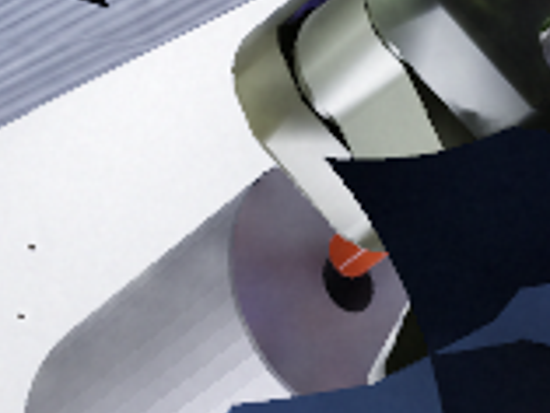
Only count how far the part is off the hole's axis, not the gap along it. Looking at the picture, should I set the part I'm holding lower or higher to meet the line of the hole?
lower
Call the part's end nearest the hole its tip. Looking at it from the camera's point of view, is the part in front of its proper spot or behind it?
behind
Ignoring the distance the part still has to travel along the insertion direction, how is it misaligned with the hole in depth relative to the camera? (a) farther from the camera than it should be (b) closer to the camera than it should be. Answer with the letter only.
a
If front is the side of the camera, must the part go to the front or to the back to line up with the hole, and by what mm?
To the front, 1.7 mm.
